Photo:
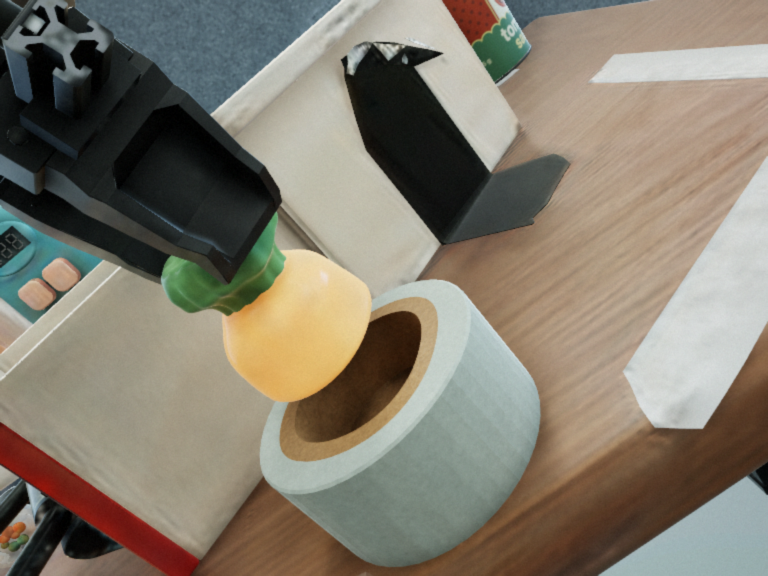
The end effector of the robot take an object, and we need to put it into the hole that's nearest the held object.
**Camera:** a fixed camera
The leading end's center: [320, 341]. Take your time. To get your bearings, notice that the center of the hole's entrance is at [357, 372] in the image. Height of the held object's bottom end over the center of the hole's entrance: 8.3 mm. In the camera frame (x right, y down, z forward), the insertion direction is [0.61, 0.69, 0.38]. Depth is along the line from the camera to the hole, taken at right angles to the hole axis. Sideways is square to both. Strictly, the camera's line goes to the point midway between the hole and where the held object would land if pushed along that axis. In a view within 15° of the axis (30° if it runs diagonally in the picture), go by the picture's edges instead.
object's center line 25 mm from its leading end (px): [251, 283]
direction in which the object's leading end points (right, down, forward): [0.63, 0.61, 0.49]
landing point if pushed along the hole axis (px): [340, 361]

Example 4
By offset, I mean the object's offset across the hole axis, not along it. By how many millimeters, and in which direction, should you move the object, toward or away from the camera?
12 mm toward the camera

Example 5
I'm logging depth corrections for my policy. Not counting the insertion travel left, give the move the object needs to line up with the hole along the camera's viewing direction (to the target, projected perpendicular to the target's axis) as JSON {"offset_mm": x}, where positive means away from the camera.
{"offset_mm": -12}

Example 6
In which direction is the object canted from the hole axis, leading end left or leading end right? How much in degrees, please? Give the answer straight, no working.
right, 4.9 degrees

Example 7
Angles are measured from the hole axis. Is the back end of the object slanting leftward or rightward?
It slants leftward.

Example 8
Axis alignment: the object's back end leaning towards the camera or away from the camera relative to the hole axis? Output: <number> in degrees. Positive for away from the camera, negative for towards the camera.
-5.9

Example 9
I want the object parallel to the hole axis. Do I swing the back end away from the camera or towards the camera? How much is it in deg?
away, 5.9 degrees

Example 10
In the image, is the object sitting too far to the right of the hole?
No

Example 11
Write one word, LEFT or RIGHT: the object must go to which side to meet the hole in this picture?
RIGHT
